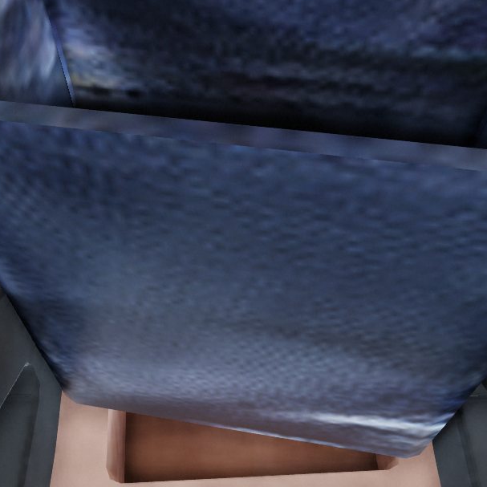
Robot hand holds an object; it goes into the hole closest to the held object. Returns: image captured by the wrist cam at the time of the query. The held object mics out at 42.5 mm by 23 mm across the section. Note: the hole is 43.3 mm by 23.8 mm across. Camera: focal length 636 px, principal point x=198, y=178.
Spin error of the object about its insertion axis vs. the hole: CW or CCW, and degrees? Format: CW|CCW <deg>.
CW 12
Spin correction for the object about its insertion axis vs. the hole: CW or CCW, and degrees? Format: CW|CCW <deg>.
CCW 12
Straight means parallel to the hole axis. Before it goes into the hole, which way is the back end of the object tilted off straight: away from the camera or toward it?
The back end is tilted 3° away from the camera.
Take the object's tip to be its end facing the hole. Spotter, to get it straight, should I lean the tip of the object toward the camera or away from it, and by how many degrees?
Away from the camera, 3°
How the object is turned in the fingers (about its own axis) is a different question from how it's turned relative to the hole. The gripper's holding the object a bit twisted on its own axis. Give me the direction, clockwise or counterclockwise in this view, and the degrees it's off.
Clockwise, 9°
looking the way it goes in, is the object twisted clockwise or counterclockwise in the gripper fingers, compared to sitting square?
clockwise
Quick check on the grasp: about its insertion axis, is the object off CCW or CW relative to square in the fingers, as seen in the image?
CW
